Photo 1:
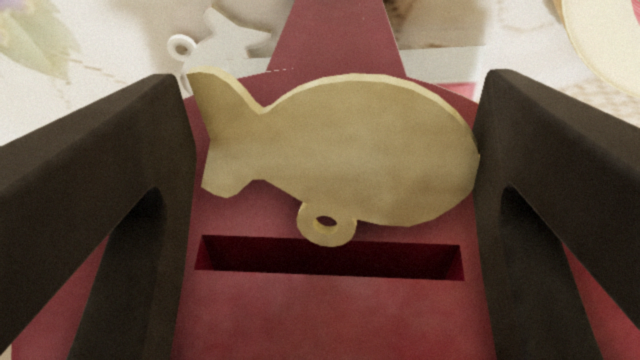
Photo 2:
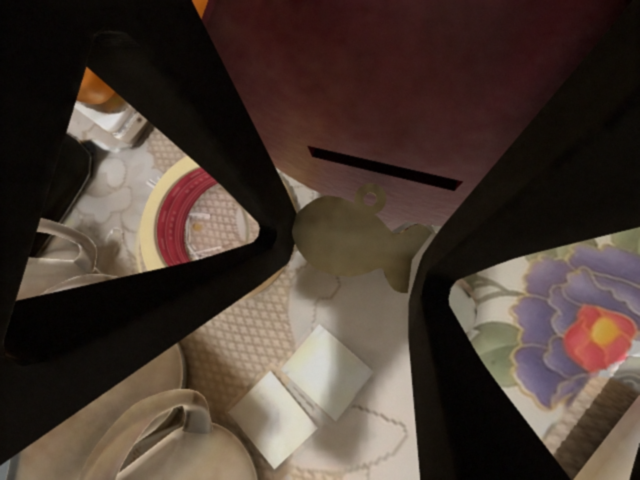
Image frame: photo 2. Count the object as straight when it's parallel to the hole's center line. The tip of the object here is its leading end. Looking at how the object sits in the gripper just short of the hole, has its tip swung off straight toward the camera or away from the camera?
Its tip has swung 14° toward the camera.

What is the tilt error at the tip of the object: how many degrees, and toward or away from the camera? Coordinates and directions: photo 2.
14° toward the camera

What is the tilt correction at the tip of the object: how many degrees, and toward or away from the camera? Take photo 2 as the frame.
14° away from the camera
